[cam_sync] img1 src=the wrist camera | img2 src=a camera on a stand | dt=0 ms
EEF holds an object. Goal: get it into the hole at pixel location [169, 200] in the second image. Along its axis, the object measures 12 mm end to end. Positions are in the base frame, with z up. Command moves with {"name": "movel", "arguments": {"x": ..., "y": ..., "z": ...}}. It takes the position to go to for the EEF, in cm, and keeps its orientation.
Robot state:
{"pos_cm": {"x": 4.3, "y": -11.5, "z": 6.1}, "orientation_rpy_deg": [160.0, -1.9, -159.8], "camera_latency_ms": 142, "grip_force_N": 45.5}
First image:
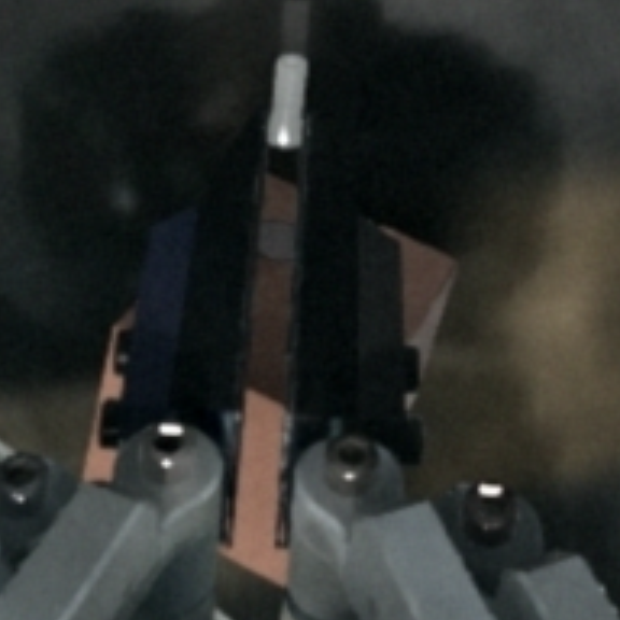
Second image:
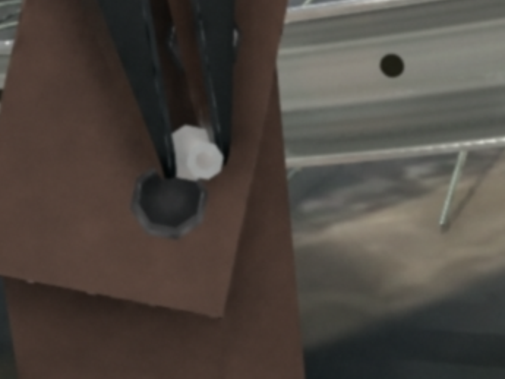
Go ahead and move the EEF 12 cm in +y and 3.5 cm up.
{"name": "movel", "arguments": {"x": 4.3, "y": 0.5, "z": 9.6}}
